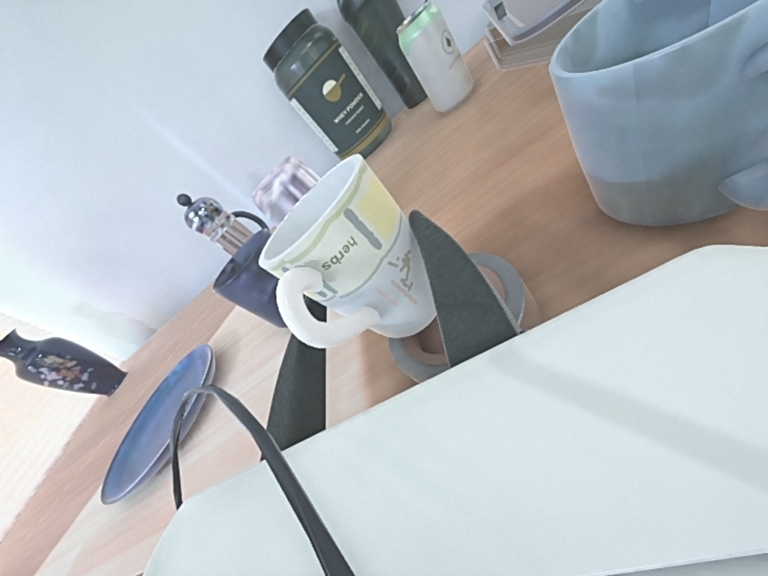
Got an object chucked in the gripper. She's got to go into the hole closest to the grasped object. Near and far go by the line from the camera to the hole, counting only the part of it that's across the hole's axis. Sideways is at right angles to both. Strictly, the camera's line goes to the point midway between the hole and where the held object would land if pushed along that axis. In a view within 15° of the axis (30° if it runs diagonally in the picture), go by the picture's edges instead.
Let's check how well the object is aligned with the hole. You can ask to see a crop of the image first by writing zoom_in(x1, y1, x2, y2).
zoom_in(280, 130, 610, 460)
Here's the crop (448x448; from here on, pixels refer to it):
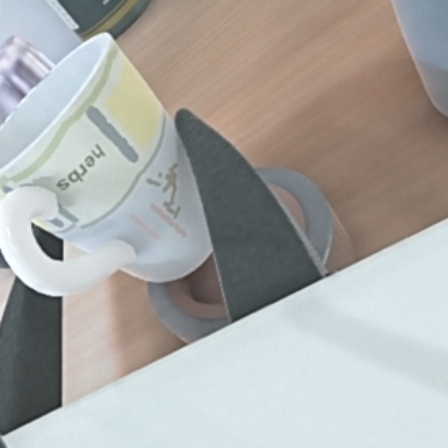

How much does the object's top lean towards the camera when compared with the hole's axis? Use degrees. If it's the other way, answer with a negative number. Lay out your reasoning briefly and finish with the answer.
If it were straight, the object would be seen about 50° from end-on
It's seen about 53° from end-on
Its top leans 53 - 50 = 3° away from the camera, so its leading end points towards the camera
So: -3

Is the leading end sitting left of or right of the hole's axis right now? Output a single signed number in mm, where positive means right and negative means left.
-12.7

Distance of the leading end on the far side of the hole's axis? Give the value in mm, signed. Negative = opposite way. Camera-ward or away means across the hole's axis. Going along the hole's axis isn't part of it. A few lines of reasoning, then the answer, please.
Leading end at [180, 238], hole at [226, 244]
Gap along the axis ≈ 4.4 mm
Pushed straight in, it lands at [185, 243]
Its miss has a component of 28.7 px away from the camera
Scale that way ≈ 1.5 px/mm
Offset = 28.7 / 1.5 = 19.1 mm
So: 19.1

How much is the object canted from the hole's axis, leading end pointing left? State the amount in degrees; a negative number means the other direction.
-1

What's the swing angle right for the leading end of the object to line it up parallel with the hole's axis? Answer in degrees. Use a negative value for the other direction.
-1

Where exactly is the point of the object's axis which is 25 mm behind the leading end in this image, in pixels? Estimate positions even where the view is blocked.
[147, 207]

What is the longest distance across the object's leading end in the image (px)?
100

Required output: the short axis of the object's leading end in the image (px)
61

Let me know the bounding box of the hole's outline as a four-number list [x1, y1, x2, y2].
[172, 192, 289, 304]

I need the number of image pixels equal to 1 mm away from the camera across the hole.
1.6

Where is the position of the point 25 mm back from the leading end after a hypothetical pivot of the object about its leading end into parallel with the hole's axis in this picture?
[149, 208]
